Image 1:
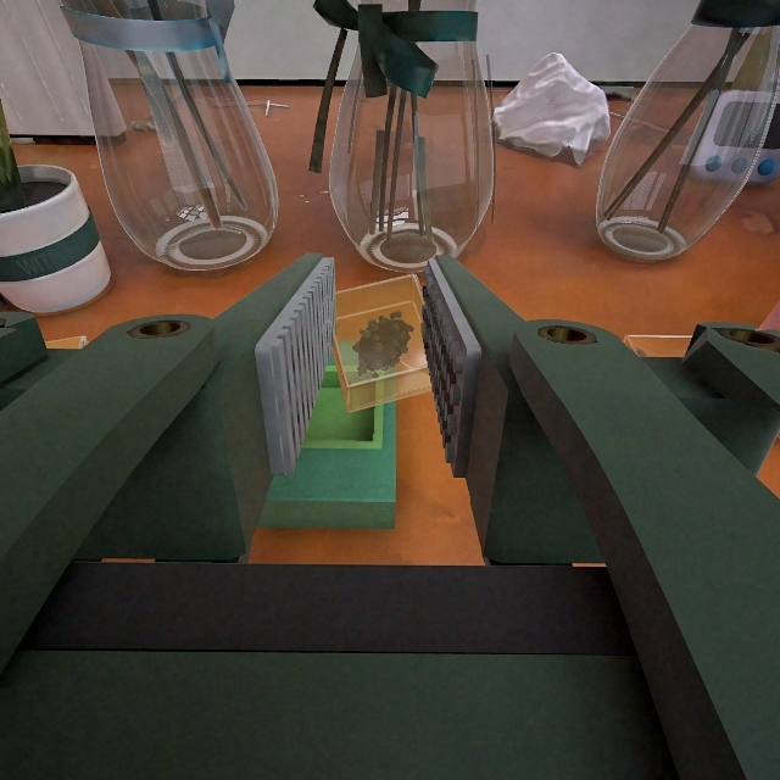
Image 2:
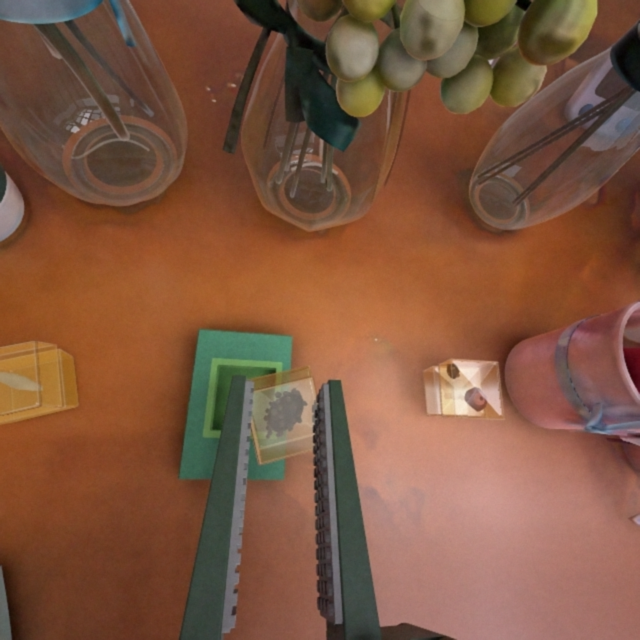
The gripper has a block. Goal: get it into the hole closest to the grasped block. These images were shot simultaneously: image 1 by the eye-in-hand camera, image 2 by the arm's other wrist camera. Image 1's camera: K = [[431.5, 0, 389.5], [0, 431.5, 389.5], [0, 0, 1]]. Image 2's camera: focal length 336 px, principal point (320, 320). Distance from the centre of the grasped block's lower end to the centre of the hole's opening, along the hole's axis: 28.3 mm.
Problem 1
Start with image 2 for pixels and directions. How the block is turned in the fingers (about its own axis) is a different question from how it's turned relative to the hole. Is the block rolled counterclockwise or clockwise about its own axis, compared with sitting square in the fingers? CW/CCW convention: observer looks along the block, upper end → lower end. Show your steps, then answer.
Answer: Across its lower end, its midline runs from (250, 415) to (316, 399)
Square in the fingers, that would run from (249, 406) to (317, 408)
So it's rolled about 16° counterclockwise
So: Counterclockwise
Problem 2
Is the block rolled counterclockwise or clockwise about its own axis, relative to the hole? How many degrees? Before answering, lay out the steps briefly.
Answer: Across its lower end, its midline runs from (250, 415) to (316, 399)
Matched to the hole, that would run from (249, 405) to (317, 408)
So it's rolled about 17° counterclockwise
So: Counterclockwise, 17 degrees
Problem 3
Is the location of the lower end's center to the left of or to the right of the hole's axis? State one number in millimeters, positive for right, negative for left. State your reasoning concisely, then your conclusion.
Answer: Lower end at (283, 407), hole at (244, 398)
Gap along the axis ≈ 28.3 mm
Pushed straight in, it lands at (279, 408)
Its miss has a component of 35.6 px right
Scale that way ≈ 1.98 px/mm
Offset = 35.6 / 1.98 = 18.0 mm
So: 18.0
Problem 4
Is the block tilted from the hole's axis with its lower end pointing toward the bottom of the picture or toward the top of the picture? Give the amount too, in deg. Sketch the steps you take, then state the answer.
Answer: Lower end at (283, 407)
10 mm back along its center line: (285, 415)
If it were straight, that would be at (285, 406)
The difference has a component of 8.8 px toward the bottom of the picture
At about 2.56 px/mm, that's 8.8 / 2.56 = 3.4 mm
Its upper end leans asin(3.4 / 10) = 20° that way, so its lower end points toward the top of the picture
So: Up, 20 degrees
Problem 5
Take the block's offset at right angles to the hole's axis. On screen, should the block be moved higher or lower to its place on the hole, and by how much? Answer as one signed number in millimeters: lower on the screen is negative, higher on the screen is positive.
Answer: +5.0 mm
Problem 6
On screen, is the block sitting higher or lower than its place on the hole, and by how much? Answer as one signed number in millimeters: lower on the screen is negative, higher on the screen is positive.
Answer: -5.0 mm
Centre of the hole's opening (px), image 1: (332, 403)
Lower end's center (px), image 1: (382, 353)
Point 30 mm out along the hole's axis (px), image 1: (324, 339)
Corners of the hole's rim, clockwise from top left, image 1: (297, 370), (376, 371), (373, 440), (282, 439)
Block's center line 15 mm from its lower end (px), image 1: (382, 328)
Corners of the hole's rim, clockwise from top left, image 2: (217, 364), (276, 367), (271, 432), (209, 430)
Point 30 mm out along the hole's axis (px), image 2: (242, 395)
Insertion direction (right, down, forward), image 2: [-0.18, 0.26, 0.95]
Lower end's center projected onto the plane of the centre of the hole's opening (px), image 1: (383, 413)
